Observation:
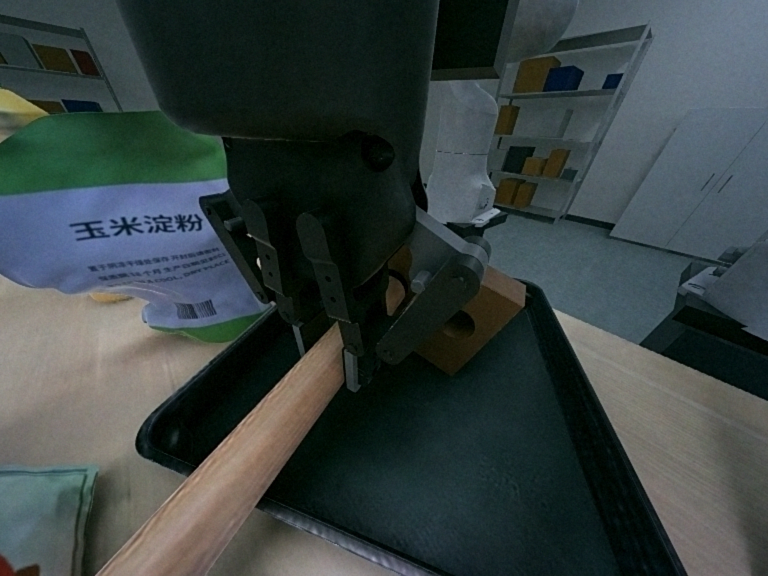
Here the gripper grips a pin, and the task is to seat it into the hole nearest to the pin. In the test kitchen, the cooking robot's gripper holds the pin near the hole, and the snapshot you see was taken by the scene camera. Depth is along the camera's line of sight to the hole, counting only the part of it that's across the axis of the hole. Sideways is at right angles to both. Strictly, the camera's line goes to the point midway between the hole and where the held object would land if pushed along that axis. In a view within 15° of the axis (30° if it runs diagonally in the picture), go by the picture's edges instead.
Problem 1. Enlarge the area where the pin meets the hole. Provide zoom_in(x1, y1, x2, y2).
zoom_in(310, 240, 460, 390)
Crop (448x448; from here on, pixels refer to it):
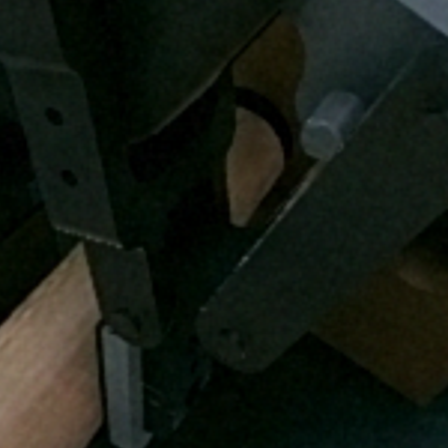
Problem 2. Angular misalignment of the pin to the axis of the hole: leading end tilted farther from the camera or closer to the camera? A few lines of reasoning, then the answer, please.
Leading end at [241, 144]
50 mm back along its center line: [142, 264]
If it were straight, that would be at [138, 250]
The difference has a component of 7.8 px farther from the camera
At about 2.57 px/mm, that's 7.8 / 2.57 = 3.0 mm
Its tail end leans asin(3.0 / 50) = 3° that way, so its leading end points closer to the camera
Final answer: Closer
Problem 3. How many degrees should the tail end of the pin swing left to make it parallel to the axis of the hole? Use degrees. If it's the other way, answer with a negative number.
3
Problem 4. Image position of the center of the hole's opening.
[244, 134]
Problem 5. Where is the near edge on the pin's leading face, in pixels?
[266, 119]
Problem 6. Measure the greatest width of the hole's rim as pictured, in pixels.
105 px
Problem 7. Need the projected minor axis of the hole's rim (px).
79 px
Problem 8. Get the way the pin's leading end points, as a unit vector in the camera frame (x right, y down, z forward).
[0.48, -0.55, 0.69]
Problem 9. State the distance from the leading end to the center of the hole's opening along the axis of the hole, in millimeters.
1.5 mm
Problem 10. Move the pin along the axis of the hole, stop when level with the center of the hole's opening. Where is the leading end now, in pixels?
[243, 142]
